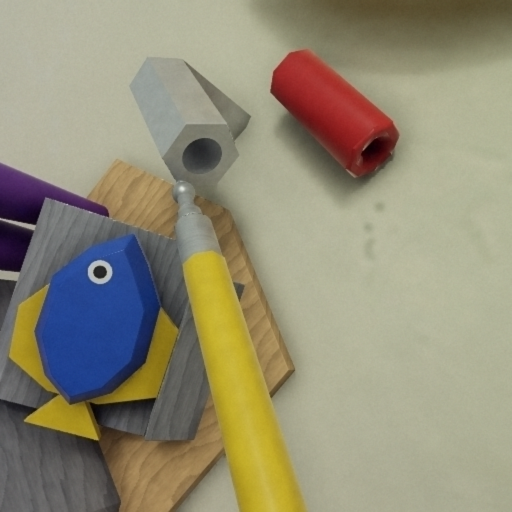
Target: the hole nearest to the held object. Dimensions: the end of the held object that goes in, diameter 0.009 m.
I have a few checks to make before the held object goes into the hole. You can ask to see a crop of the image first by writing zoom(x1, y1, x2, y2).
zoom(120, 120, 260, 260)
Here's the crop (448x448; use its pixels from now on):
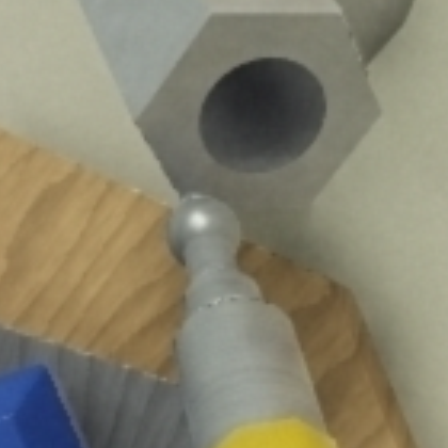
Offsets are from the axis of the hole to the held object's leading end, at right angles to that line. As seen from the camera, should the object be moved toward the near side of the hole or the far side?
near
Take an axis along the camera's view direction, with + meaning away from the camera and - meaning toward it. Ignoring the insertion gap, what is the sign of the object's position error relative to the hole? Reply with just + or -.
+
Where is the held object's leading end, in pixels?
[193, 199]
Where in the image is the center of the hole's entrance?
[263, 117]
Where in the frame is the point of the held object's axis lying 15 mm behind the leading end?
[227, 320]
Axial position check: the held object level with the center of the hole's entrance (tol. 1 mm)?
yes
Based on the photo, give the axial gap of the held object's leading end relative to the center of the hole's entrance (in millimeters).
0.3 mm
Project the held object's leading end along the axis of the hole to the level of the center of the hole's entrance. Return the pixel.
[192, 197]
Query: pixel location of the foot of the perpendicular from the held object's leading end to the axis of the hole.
[264, 118]
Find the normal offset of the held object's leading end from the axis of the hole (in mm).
8.9 mm
